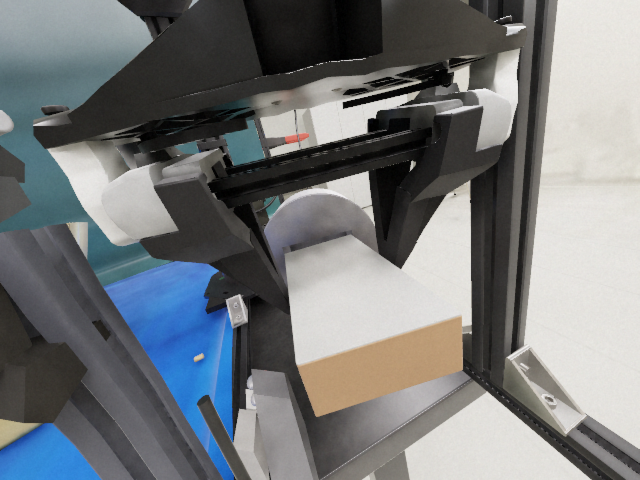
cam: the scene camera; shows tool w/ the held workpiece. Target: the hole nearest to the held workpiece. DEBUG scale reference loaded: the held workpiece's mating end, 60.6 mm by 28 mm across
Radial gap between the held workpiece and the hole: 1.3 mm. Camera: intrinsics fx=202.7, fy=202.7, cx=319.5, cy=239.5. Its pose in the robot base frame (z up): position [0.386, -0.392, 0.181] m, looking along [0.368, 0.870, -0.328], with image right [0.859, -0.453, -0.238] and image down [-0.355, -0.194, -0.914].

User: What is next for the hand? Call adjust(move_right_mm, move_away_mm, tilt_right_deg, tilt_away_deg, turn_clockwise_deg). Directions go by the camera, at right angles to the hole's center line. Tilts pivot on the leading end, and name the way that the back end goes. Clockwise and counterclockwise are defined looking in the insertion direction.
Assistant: adjust(-0.3, -1.7, -7, 1, 0)

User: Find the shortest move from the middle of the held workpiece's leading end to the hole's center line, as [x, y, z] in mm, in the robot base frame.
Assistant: [-0.1, 0.1, 1.7]

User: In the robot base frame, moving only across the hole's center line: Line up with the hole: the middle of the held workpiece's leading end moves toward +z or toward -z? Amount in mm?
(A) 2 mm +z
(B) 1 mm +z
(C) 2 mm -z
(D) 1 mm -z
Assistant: A

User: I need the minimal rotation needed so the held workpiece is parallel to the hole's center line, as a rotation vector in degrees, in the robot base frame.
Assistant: [1, 0, -7]

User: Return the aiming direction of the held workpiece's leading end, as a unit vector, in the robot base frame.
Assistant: [0.28, 0.96, -0.01]

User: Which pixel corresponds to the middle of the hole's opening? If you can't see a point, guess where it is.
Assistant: [320, 254]

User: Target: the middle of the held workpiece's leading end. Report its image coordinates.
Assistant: [321, 258]

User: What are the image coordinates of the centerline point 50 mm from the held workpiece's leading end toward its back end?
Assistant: [336, 286]

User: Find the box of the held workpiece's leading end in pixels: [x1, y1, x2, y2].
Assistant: [284, 234, 356, 282]

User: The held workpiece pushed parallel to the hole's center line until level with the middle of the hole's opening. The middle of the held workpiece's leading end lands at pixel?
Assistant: [321, 255]

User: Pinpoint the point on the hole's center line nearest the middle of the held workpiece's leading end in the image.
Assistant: [321, 256]
